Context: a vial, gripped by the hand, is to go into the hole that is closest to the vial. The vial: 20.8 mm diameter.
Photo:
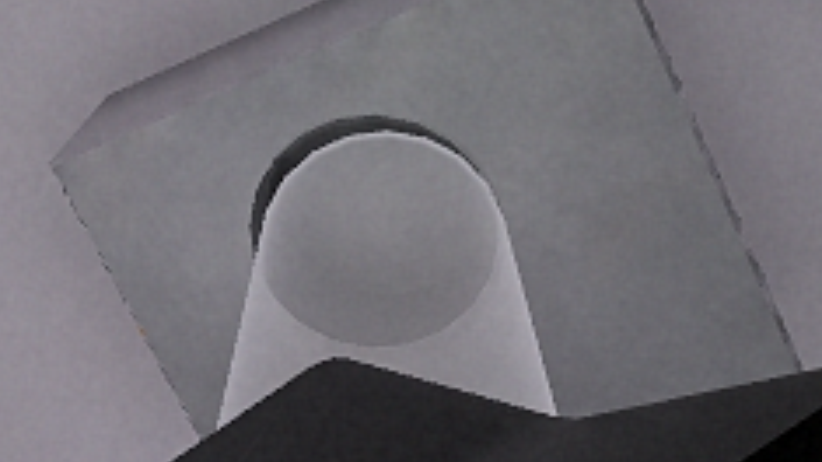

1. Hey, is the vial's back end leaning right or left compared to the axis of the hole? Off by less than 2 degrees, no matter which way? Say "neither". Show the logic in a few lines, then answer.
Leading end at [383, 245]
20 mm back along its center line: [385, 339]
If it were straight, that would be at [362, 353]
The difference has a component of 19.3 px right
At about 13.78 px/mm, that's 19.3 / 13.78 = 1.4 mm
Its back end leans asin(1.4 / 20) = 4° that way, so its leading end points left
=> right
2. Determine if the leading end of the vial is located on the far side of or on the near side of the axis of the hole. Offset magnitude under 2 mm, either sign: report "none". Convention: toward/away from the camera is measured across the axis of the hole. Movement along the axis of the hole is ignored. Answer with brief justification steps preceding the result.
Leading end at [383, 245], hole at [373, 233]
Gap along the axis ≈ 1.9 mm
Pushed straight in, it lands at [385, 236]
Its miss has a component of 0.4 px to the far side
Scale that way ≈ 10.65 px/mm
Offset = 0.4 / 10.65 = 0.0 mm
=> none
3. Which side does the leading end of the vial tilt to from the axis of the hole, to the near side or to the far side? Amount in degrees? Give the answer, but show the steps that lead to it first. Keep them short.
Leading end at [383, 245]
20 mm back along its center line: [385, 339]
If it were straight, that would be at [362, 353]
The difference has a component of 17.9 px to the near side
At about 12.51 px/mm, that's 17.9 / 12.51 = 1.4 mm
Its back end leans asin(1.4 / 20) = 4° that way, so its leading end points to the far side
=> 4 degrees to the far side
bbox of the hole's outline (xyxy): [251, 116, 497, 346]
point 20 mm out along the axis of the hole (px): [351, 338]
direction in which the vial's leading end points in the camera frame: [-0.02, -0.21, 0.98]
